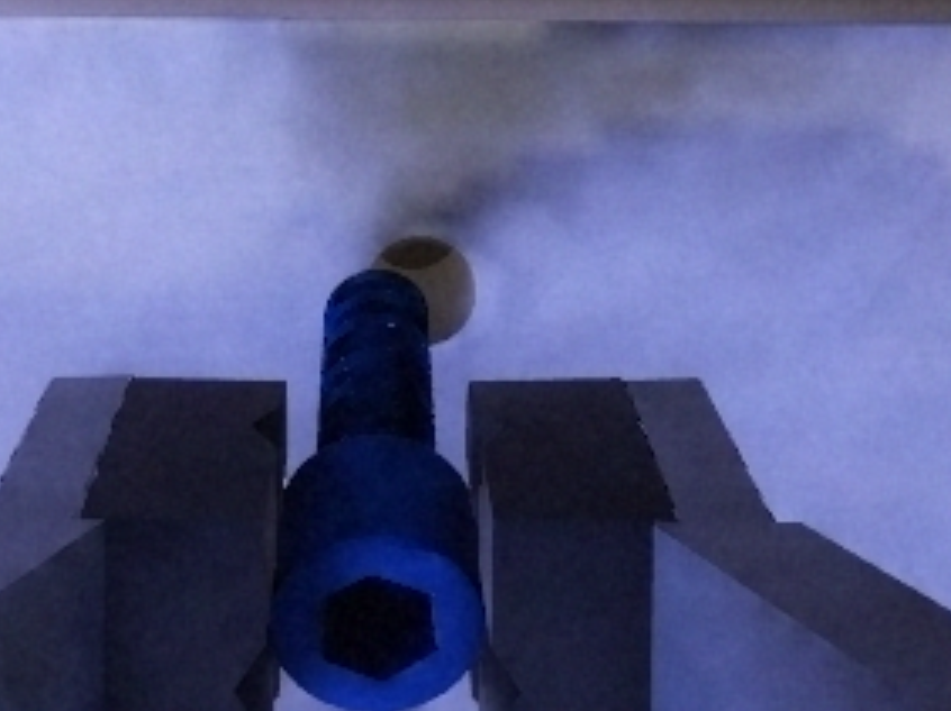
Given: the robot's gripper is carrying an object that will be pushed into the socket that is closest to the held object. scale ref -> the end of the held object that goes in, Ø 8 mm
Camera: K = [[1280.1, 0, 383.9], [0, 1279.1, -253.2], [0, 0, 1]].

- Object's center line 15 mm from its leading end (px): (376, 455)
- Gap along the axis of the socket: 3.5 mm
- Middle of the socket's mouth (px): (420, 292)
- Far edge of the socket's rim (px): (423, 346)
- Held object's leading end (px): (376, 310)
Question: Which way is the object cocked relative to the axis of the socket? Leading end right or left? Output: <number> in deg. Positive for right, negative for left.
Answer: +1
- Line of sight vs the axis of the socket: 26°
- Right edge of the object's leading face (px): (428, 307)
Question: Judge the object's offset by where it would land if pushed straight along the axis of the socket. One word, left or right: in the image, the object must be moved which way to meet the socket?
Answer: right
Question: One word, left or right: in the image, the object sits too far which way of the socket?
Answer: left
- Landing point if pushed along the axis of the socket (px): (375, 288)
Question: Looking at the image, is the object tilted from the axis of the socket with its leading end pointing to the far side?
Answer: No
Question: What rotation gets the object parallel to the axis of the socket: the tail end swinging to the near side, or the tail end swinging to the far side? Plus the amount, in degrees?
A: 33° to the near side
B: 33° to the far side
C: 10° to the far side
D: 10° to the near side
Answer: D
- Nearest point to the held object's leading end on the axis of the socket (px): (422, 313)
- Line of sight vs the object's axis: 36°
